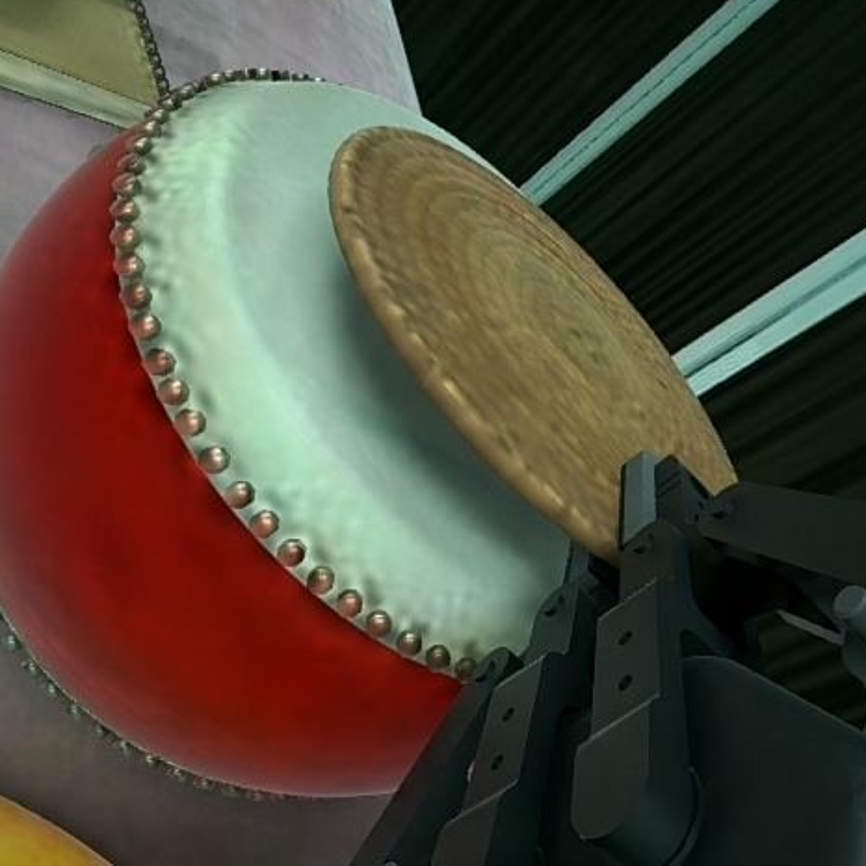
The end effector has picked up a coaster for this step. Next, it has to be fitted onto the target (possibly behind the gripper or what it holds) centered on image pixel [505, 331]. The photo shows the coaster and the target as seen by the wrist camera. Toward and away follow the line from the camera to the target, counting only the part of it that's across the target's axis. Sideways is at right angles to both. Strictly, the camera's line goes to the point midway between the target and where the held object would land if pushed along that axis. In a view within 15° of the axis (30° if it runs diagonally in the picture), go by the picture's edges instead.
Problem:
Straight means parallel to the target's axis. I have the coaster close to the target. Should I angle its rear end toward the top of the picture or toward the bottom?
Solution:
Bottom
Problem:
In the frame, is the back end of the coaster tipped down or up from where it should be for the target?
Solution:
up
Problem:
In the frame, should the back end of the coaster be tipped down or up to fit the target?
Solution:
down
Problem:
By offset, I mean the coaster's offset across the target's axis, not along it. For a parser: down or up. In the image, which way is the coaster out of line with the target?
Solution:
down
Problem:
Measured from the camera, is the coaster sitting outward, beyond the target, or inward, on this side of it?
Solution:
Inward
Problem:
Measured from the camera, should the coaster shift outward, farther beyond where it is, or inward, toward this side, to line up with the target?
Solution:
Outward
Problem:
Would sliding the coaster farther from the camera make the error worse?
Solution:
No
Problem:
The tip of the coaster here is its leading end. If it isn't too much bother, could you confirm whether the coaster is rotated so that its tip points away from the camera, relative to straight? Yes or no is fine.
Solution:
No
